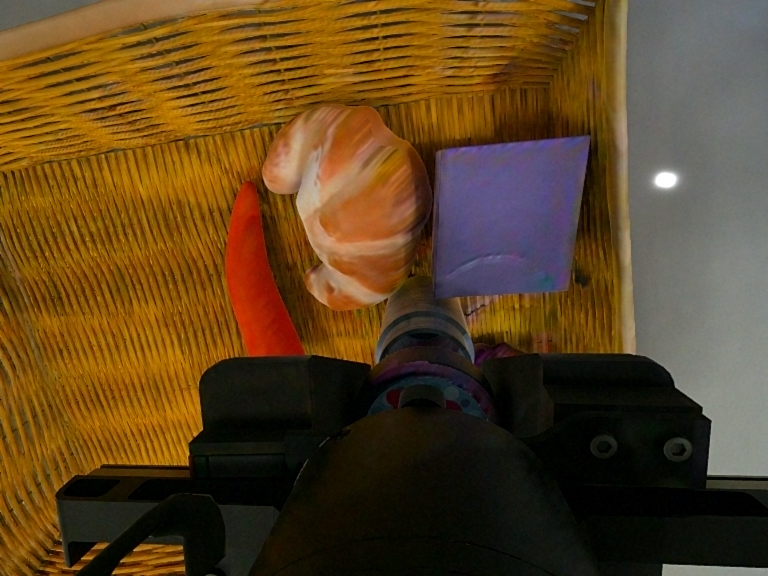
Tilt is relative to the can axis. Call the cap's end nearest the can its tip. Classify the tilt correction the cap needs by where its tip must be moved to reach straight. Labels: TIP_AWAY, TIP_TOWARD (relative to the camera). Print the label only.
TIP_TOWARD
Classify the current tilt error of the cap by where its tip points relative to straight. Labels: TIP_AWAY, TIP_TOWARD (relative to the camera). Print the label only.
TIP_AWAY
